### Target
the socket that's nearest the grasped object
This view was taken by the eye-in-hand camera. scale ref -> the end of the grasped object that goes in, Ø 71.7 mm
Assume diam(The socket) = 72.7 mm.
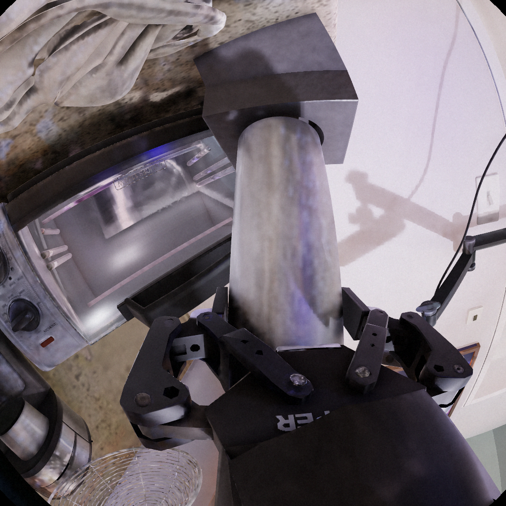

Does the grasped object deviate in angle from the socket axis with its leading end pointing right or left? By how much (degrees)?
1° right
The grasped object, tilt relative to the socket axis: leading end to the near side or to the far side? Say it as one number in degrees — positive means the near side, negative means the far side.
-5
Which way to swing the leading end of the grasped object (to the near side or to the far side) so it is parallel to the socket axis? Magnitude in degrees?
5° to the near side
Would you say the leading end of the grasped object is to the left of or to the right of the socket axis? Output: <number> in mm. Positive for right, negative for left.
-4.6
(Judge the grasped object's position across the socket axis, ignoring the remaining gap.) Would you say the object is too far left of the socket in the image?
Yes
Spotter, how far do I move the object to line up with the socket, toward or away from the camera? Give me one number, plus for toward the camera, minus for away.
-7.5 mm
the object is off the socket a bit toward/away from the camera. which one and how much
toward, 7.5 mm
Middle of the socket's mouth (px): (284, 141)
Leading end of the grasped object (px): (279, 144)
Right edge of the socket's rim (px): (323, 139)
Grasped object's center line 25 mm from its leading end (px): (280, 167)
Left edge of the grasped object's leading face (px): (238, 148)
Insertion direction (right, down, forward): [-0.02, -0.99, 0.16]
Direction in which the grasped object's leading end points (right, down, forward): [0.00, -0.97, 0.24]
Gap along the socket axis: 8.1 mm
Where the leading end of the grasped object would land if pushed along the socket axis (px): (278, 137)
